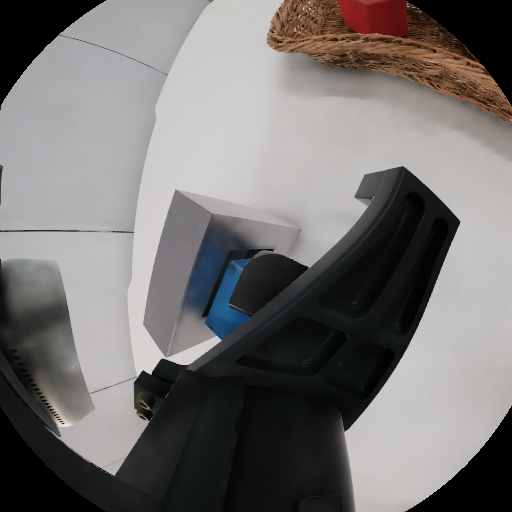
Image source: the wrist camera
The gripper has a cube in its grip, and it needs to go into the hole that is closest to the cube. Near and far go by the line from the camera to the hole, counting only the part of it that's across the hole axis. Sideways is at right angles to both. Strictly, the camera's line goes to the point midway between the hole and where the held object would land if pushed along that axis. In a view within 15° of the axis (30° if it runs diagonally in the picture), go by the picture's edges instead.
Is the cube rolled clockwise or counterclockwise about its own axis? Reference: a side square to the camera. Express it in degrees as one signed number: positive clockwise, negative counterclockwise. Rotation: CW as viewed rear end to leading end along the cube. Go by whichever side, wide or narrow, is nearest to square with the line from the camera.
-31.7
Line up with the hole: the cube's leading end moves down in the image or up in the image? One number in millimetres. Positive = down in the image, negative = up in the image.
-3.3
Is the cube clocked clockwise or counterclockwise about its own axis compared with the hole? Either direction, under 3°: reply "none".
none
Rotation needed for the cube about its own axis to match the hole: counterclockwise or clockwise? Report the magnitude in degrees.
Clockwise, 0.4°
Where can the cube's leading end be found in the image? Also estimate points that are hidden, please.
(240, 287)
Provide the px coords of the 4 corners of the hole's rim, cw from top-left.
(229, 249), (274, 248), (247, 301), (201, 317)
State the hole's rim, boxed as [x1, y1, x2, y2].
[201, 248, 274, 317]
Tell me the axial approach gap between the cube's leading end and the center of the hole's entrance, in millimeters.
1.5 mm
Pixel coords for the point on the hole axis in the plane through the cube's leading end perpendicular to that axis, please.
(241, 282)
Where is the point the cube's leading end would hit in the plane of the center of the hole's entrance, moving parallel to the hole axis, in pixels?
(238, 286)
